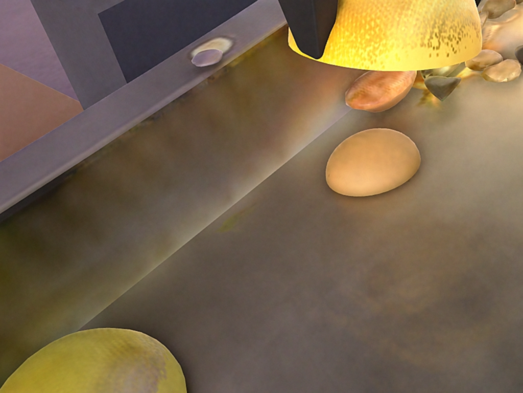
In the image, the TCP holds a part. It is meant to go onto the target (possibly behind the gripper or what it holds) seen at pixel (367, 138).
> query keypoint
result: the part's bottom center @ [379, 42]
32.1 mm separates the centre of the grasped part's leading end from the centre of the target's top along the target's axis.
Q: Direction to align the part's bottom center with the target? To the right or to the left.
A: left
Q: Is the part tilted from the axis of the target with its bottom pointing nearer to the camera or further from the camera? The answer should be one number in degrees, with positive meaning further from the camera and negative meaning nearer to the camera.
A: -11
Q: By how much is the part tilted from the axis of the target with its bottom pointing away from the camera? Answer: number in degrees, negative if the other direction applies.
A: -11
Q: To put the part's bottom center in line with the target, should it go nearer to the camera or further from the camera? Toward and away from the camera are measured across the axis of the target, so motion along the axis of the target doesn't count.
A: nearer
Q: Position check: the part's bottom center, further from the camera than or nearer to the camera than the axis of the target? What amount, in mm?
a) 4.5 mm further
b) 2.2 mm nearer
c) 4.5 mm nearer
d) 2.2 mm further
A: d
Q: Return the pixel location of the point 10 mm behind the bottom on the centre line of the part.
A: [380, 9]
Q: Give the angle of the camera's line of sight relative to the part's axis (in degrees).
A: 76°
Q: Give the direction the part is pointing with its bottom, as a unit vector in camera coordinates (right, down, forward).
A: [0.04, 0.88, 0.47]
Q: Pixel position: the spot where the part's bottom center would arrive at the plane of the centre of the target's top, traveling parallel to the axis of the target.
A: [392, 130]
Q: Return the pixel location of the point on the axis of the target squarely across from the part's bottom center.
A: [352, 51]
